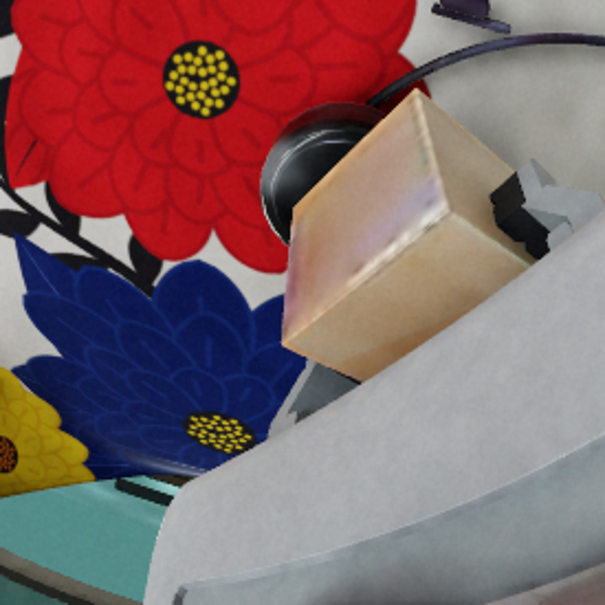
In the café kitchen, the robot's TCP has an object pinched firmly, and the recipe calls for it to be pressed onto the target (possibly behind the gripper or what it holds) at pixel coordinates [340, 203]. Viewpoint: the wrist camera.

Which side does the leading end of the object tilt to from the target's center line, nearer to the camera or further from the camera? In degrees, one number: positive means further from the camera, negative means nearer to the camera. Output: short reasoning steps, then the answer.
If it were straight, the object would be seen about 30° from end-on
It's seen about 38° from end-on
Its back end leans 38 - 30 = 8° further from the camera, so its leading end points nearer to the camera
Answer: -8

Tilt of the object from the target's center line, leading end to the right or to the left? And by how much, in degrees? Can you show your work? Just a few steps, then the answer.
Leading end at (416, 199)
50 mm back along its center line: (439, 313)
If it were straight, that would be at (433, 294)
The difference has a component of 6.8 px to the right
At about 3.85 px/mm, that's 6.8 / 3.85 = 1.8 mm
Its back end leans asin(1.8 / 50) = 2° that way, so its leading end points to the left
Answer: Left, 2°

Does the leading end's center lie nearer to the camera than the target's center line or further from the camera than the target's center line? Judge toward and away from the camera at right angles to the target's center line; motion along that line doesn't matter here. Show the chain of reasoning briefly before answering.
Leading end at (416, 199), target at (340, 203)
Gap along the axis ≈ 11.7 mm
Pushed straight on, it lands at (414, 182)
Its miss has a component of 18.0 px nearer to the camera
Scale that way ≈ 2.45 px/mm
Offset = 18.0 / 2.45 = 7.3 mm
Answer: Nearer

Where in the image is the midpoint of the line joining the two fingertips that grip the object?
(431, 266)

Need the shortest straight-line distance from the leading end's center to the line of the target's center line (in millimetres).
27.4 mm
